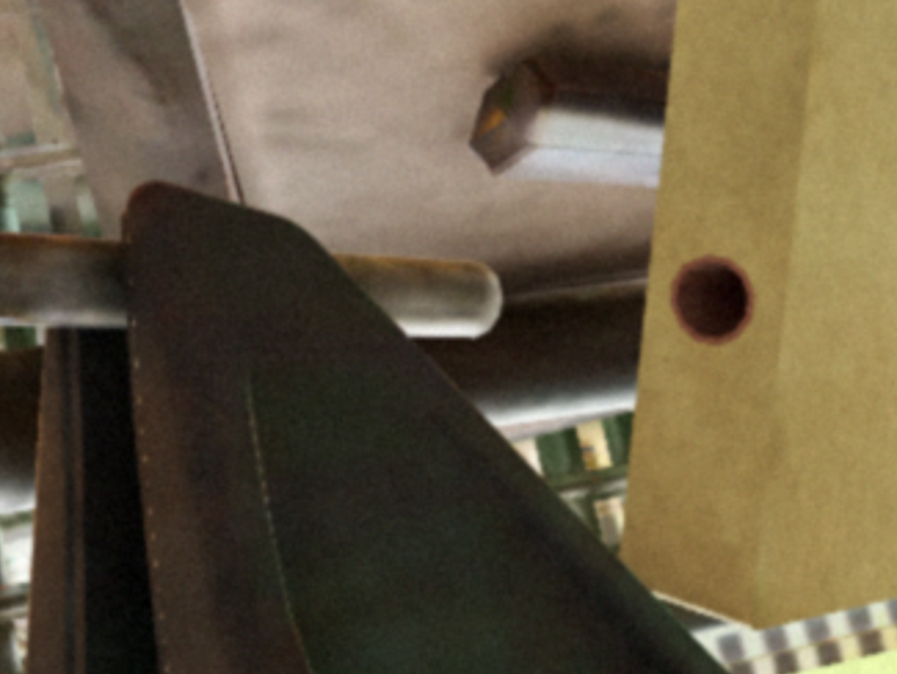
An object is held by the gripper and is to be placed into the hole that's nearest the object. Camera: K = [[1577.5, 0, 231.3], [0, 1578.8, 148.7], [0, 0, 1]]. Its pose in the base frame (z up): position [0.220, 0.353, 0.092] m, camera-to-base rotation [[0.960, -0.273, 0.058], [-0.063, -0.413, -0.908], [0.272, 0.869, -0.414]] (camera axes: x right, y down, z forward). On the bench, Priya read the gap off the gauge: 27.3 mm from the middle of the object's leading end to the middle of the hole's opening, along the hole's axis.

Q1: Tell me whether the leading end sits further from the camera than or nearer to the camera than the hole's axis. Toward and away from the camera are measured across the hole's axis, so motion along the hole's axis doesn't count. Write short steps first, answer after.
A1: Leading end at x=471, y=299, hole at x=711, y=298
Gap along the axis ≈ 27.3 mm
Pushed straight in, it lands at x=692, y=300
Its miss has a component of 19.1 px further from the camera
Scale that way ≈ 10.55 px/mm
Offset = 19.1 / 10.55 = 1.8 mm
Answer: Further

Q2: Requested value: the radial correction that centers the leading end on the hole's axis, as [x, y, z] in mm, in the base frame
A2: [1.1, 1.3, 0.7]

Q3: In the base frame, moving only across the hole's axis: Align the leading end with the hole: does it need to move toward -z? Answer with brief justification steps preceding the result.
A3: Move toward the bottom of the picture ≈ -0.1 mm, along [-0.28, -0.33, 0.90]
Move further from the camera ≈ -1.8 mm, along [-0.59, -0.68, -0.43]
z: -0.1 × 0.9 + -1.8 × -0.43 = 0.7 mm
Answer: No

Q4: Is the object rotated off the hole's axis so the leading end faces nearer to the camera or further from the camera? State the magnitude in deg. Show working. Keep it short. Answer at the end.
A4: If it were straight, the object would be seen about 41° from end-on
It's seen about 42° from end-on
Its back end leans 42 - 41 = 1° further from the camera, so its leading end points nearer to the camera
Answer: Nearer, 1°

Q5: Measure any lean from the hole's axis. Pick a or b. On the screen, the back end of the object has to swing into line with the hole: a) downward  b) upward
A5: a

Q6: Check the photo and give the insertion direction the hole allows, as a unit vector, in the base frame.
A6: [0.76, -0.65, 0.00]

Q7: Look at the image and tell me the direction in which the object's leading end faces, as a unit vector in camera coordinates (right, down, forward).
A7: [0.78, 0.09, 0.62]

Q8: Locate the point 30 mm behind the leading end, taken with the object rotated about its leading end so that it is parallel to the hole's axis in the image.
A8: x=134, y=297
